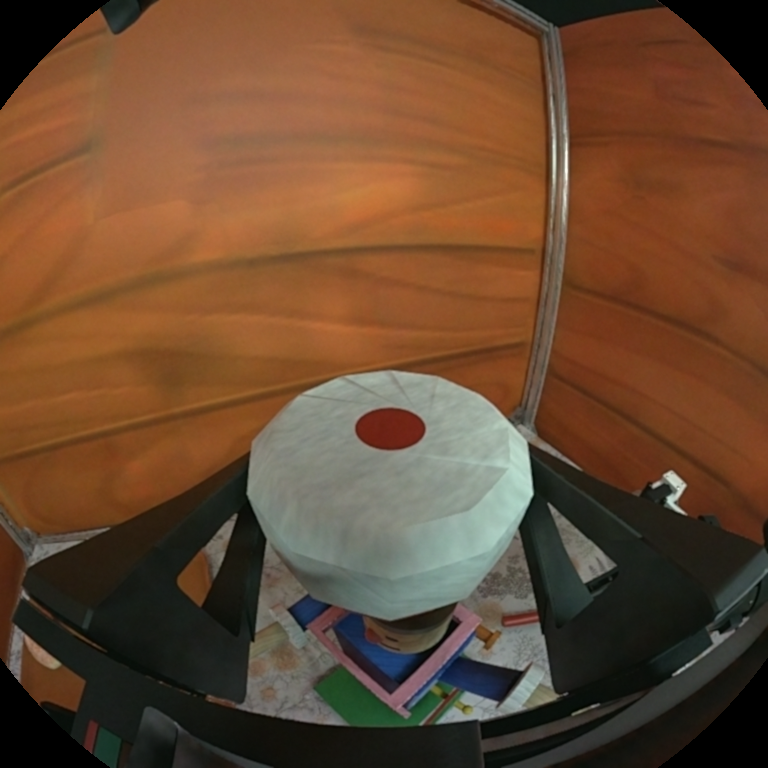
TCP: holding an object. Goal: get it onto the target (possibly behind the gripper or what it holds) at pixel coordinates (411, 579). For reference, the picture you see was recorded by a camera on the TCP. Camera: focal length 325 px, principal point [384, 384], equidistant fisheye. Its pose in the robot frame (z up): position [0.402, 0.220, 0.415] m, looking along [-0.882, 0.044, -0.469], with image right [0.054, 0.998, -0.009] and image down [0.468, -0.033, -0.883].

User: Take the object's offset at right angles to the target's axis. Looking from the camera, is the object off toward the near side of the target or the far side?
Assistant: Near side
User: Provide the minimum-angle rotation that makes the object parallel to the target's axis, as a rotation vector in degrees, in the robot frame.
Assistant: [0, -2, 0]
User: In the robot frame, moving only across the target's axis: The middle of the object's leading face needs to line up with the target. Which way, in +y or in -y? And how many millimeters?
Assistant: +y, 10 mm
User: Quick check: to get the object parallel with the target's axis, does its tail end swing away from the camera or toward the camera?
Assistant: away
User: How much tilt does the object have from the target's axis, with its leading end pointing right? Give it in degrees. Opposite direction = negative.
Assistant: -0.4
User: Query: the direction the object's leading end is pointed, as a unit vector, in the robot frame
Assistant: [-0.03, 0.00, -1.00]
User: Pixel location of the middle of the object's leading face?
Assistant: [388, 551]
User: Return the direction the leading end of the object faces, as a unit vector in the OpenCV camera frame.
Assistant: [0.00, 0.87, 0.49]
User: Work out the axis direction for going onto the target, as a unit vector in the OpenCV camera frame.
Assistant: [0.01, 0.88, 0.47]
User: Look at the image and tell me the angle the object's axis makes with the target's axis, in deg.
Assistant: 1.7°
